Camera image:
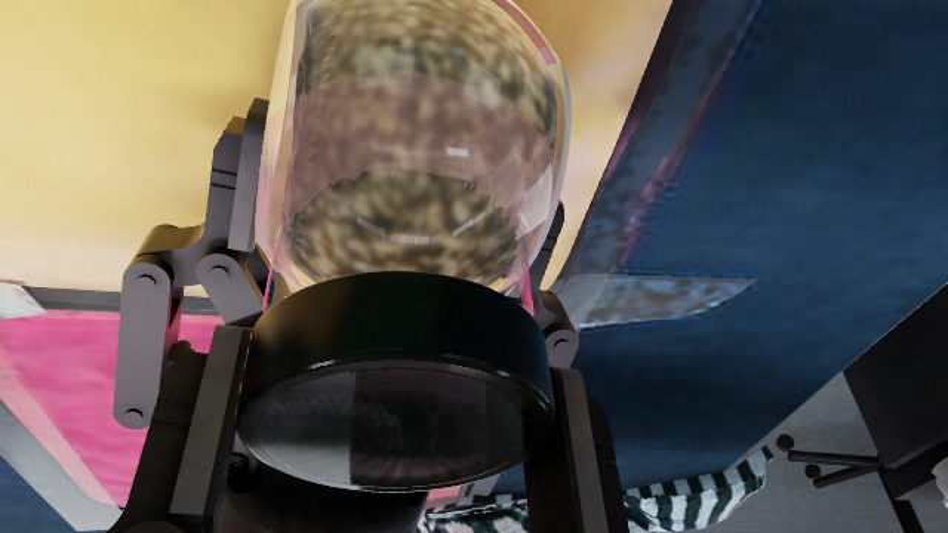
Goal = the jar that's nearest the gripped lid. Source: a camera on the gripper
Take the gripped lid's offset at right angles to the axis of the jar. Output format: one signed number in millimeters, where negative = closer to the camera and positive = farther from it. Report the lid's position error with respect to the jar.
3.3
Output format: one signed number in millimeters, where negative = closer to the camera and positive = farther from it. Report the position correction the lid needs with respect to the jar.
-3.3
